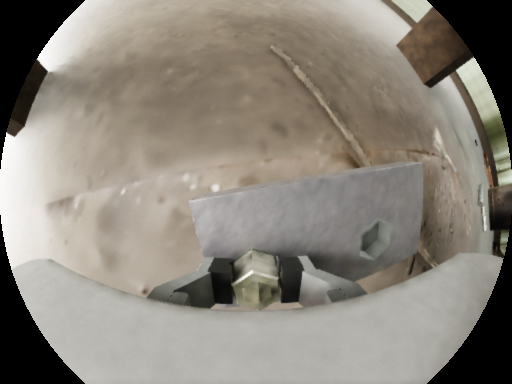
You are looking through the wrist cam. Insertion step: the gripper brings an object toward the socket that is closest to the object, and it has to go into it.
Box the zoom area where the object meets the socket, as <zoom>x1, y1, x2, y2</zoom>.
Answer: <zoom>210, 220, 310, 320</zoom>
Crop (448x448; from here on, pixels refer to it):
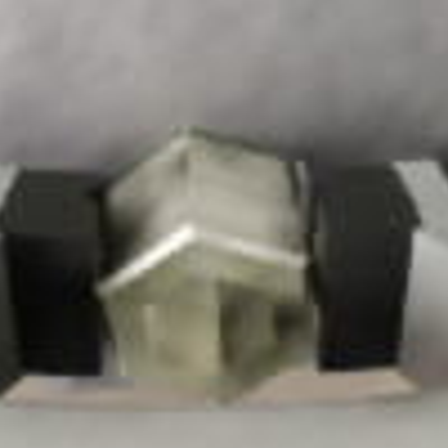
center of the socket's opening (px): (208, 226)
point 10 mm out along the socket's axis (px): (210, 273)
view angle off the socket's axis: 33.2°
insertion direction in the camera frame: [-0.01, -0.13, 0.99]
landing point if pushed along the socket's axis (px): (205, 214)

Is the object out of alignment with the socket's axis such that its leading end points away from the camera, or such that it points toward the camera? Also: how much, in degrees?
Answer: away, 1.3°

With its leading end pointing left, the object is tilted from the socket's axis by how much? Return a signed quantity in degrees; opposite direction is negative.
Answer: 0.5

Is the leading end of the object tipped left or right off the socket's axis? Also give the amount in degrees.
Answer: left, 0.5°
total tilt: 1.4°
